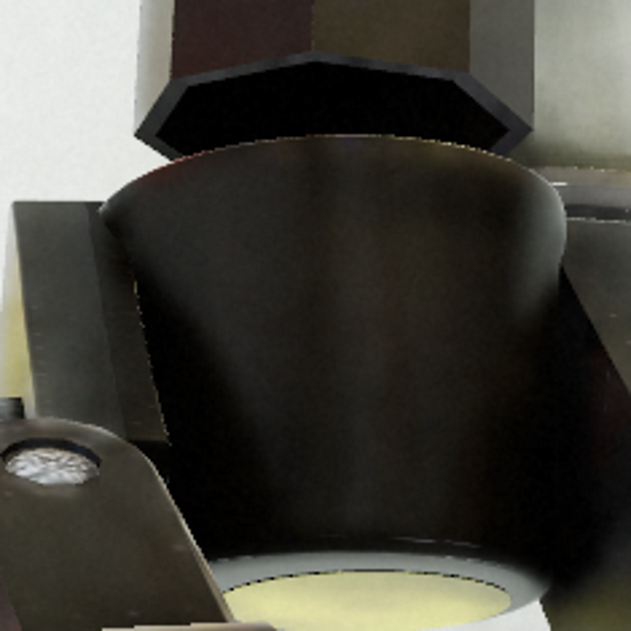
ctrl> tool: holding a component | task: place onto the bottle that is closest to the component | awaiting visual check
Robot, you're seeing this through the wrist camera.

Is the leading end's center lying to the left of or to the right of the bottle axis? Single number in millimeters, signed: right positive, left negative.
-0.1

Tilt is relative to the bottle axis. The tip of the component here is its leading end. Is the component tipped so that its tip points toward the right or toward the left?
Its tip points toward the left.

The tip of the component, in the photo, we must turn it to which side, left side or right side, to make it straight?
right

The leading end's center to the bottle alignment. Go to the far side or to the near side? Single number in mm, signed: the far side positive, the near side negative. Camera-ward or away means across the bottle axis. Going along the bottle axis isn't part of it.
-6.5

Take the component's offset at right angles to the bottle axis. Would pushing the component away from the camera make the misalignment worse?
Yes

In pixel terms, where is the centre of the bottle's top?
(330,132)

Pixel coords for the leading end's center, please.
(325,223)

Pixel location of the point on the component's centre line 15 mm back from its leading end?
(331,432)

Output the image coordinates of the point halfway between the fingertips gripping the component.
(304,340)

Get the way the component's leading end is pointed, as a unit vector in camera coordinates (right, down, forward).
[0.02, -0.96, 0.30]

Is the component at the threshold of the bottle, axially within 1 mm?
No

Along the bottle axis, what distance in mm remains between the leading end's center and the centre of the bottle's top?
4.0 mm

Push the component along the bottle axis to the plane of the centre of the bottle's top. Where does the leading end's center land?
(327,168)

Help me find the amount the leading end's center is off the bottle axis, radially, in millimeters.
6.5
